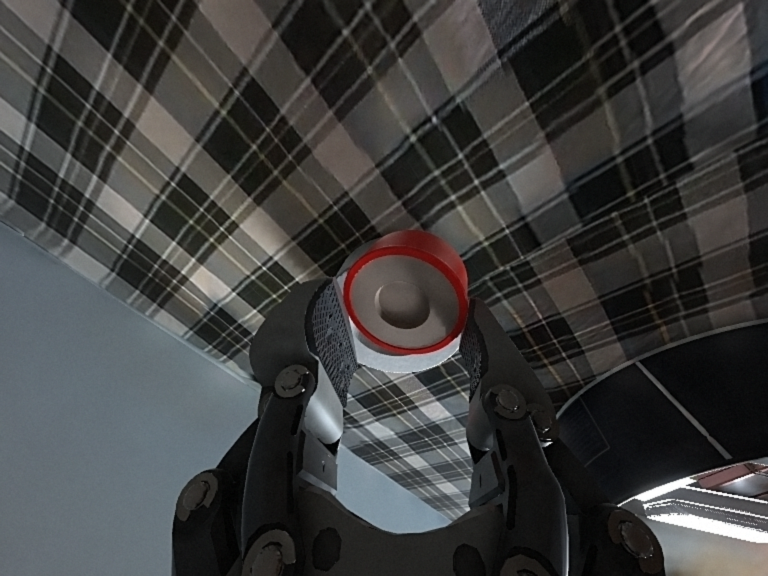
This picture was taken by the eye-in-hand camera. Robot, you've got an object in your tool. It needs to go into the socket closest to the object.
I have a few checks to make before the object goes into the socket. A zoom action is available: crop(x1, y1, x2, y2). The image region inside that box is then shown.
crop(270, 90, 580, 400)
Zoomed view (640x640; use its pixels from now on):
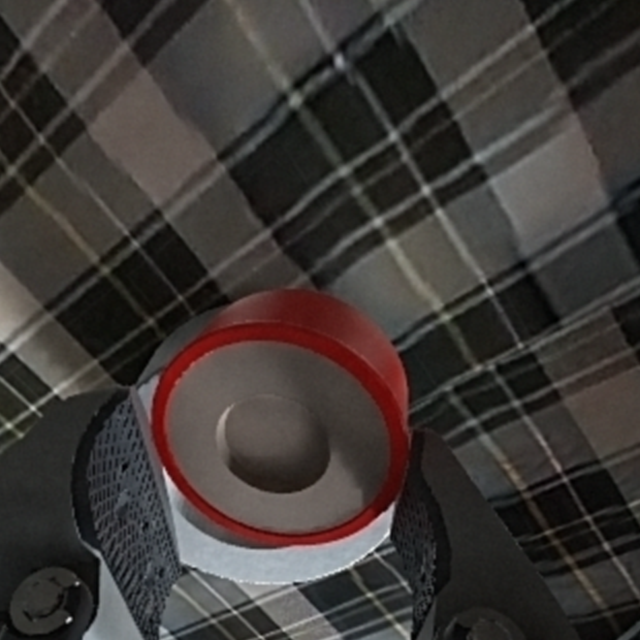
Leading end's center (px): [293, 392]
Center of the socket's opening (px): [254, 482]
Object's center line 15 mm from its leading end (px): [280, 424]
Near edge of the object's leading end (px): [307, 288]
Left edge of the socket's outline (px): [162, 471]
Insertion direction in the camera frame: [0.13, -0.51, 0.85]
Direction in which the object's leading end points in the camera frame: [0.28, -0.48, 0.83]
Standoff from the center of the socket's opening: 4.4 mm
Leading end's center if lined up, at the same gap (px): [252, 492]
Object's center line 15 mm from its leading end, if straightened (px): [291, 426]
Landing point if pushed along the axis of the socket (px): [294, 384]
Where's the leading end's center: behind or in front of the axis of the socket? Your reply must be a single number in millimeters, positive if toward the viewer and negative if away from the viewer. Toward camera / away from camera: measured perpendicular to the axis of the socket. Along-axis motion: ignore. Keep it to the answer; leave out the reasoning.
32.6
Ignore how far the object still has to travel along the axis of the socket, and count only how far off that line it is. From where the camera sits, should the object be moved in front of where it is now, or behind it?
behind
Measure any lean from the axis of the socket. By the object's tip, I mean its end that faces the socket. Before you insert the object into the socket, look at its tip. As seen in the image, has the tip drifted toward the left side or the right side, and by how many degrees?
The right side, 9.3 degrees
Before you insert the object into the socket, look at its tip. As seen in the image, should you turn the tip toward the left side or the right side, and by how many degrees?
The left side, 9.3 degrees
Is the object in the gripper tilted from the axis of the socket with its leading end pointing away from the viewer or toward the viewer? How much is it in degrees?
Away, 0.3°
